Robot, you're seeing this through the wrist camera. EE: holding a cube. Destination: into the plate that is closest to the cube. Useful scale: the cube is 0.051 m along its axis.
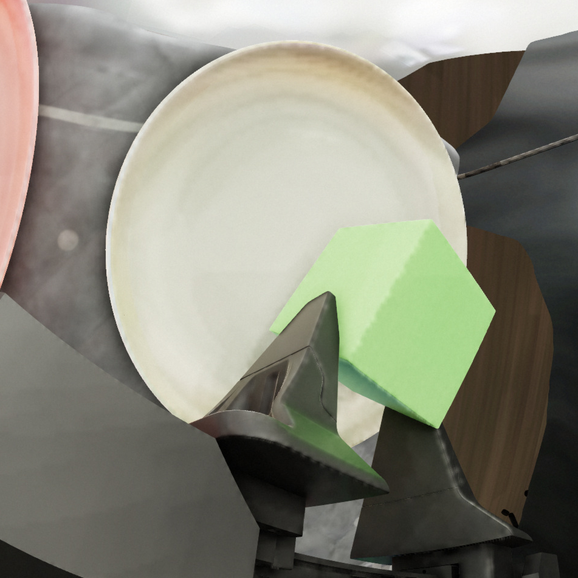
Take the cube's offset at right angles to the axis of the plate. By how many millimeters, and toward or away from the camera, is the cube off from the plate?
4.9 mm toward the camera.

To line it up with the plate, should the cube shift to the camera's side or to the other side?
the other side

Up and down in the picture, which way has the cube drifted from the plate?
Down

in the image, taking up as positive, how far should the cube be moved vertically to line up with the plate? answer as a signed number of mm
+26.0 mm

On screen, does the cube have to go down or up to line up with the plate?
Up

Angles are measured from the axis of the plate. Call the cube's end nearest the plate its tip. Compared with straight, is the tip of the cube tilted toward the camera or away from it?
The tip is tilted 3° away from the camera.

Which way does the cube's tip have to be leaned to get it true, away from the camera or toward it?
Toward
